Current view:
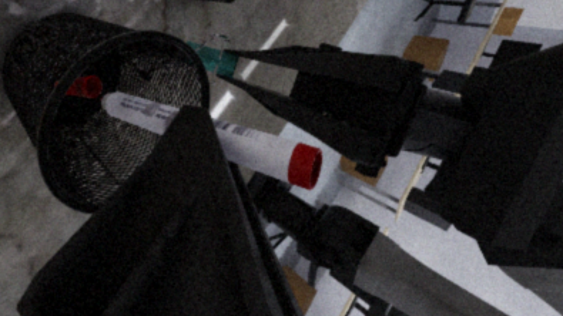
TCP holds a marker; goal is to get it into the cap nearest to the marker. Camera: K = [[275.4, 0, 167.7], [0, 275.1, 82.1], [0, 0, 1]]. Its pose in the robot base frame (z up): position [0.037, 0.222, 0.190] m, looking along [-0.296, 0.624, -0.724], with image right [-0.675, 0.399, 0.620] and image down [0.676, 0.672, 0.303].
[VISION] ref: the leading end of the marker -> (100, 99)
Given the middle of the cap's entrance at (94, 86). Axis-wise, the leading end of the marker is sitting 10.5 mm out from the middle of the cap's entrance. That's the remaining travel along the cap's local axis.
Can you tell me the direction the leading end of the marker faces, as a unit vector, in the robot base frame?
[0.19, 0.03, -0.98]
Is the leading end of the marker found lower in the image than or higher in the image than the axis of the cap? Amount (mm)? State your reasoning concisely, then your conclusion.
Leading end at (100, 99), cap at (94, 86)
Gap along the axis ≈ 10.5 mm
Pushed straight in, it lands at (88, 98)
Its miss has a component of 12.1 px toward the bottom of the picture
Scale that way ≈ 1.62 px/mm
Offset = 12.1 / 1.62 = 7.5 mm
Answer: lower, 7.5 mm
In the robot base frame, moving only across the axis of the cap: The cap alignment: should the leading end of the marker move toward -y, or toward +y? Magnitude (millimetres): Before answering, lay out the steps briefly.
Move toward the bottom of the picture ≈ -7.5 mm, along [0.68, 0.65, 0.33]
Move away from the viewer ≈ 4.8 mm, along [-0.59, 0.76, -0.28]
y: -7.5 × 0.65 + 4.8 × 0.76 = -1.2 mm
Answer: -y, 1.2 mm
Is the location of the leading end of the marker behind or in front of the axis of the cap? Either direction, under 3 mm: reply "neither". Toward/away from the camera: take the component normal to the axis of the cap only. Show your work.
Leading end at (100, 99), cap at (94, 86)
Gap along the axis ≈ 10.5 mm
Pushed straight in, it lands at (88, 98)
Its miss has a component of 5.9 px toward the viewer
Scale that way ≈ 1.23 px/mm
Offset = 5.9 / 1.23 = 4.8 mm
Answer: in front
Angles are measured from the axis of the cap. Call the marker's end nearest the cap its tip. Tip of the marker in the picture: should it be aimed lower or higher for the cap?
lower
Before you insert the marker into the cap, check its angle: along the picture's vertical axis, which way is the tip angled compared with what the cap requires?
Up
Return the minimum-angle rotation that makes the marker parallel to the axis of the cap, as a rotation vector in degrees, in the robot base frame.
[-2, -15, -1]
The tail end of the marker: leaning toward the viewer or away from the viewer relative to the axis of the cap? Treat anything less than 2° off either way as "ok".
toward
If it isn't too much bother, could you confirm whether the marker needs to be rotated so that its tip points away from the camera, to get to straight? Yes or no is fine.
No
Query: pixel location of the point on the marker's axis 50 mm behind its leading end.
(160, 118)
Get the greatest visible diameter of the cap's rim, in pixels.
20 px
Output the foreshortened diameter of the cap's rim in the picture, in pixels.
15 px
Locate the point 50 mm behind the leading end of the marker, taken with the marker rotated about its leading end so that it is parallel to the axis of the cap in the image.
(173, 99)
